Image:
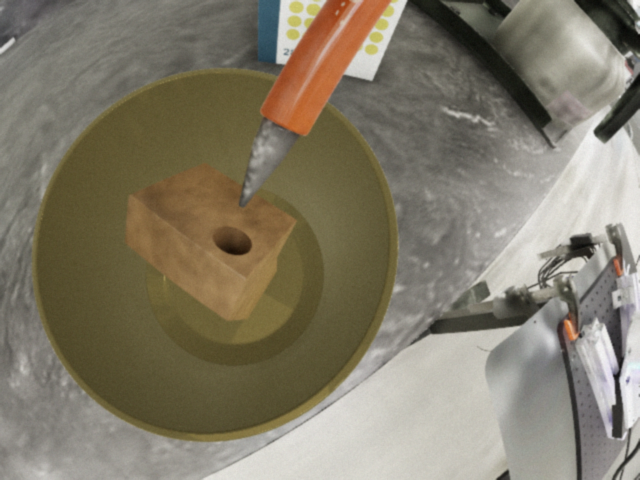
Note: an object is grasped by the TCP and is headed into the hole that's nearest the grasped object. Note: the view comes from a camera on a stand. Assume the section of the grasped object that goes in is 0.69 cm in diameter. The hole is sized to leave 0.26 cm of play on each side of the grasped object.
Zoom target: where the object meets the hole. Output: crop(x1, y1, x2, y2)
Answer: crop(100, 80, 340, 320)
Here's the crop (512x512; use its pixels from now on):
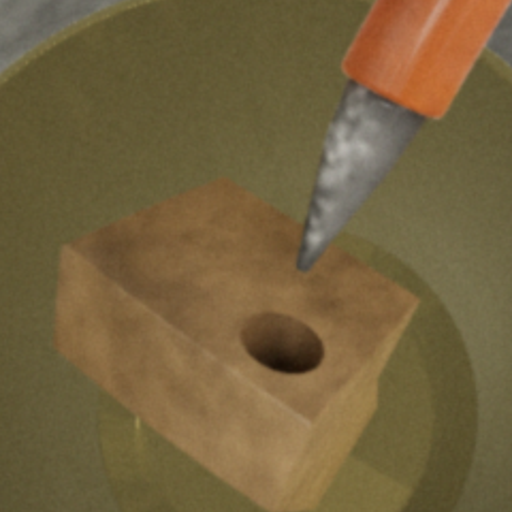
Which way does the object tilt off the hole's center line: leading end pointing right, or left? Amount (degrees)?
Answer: Left, 3 deg
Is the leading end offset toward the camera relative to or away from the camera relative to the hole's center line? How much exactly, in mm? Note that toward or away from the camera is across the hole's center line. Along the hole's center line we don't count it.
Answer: Toward, 5.3 mm
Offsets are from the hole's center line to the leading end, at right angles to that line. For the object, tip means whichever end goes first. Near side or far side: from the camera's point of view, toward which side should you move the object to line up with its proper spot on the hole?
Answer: Far side
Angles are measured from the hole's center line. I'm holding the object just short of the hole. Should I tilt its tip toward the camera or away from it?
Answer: Away from the camera.
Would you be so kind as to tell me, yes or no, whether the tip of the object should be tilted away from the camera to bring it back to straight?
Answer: Yes
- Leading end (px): [301, 270]
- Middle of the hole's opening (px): [282, 341]
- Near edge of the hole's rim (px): [272, 369]
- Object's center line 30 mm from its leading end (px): [426, 28]
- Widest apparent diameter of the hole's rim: 88 px
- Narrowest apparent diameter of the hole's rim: 56 px
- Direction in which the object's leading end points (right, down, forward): [-0.49, 0.79, 0.37]
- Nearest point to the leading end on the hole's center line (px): [318, 252]
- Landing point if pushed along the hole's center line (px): [265, 362]
